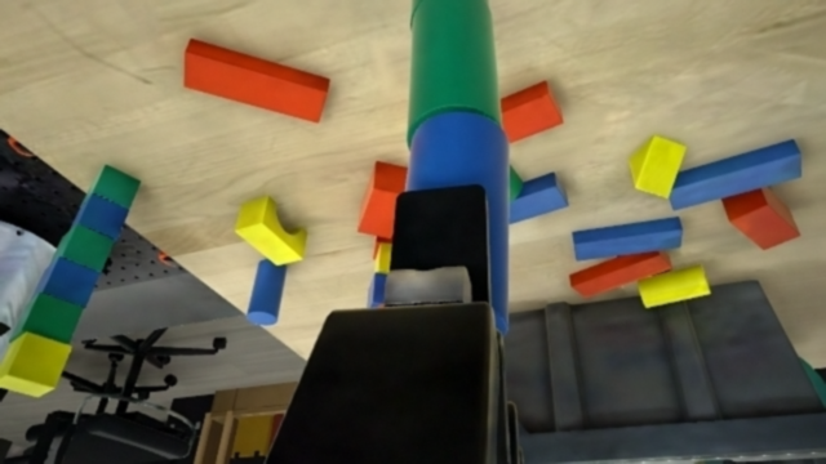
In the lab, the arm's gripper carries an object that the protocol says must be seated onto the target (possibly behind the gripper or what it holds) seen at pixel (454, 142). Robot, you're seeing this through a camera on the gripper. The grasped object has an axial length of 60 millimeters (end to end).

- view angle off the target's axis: 46 degrees
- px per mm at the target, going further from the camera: 2.3
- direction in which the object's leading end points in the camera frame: [0.10, -0.82, 0.56]
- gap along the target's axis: 2.5 mm
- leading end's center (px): [460, 146]
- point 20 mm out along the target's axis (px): [455, 192]
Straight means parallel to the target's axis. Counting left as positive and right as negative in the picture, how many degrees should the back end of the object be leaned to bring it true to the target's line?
-4°
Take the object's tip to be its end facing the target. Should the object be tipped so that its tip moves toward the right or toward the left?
Its tip should move toward the left.
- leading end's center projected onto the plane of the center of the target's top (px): [460, 140]
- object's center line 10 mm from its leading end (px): [458, 171]
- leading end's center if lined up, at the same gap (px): [454, 148]
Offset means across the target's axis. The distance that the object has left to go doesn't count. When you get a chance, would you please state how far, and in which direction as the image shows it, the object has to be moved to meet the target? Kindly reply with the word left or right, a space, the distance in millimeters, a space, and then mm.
left 1.6 mm
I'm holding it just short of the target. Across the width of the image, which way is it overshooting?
To the right.
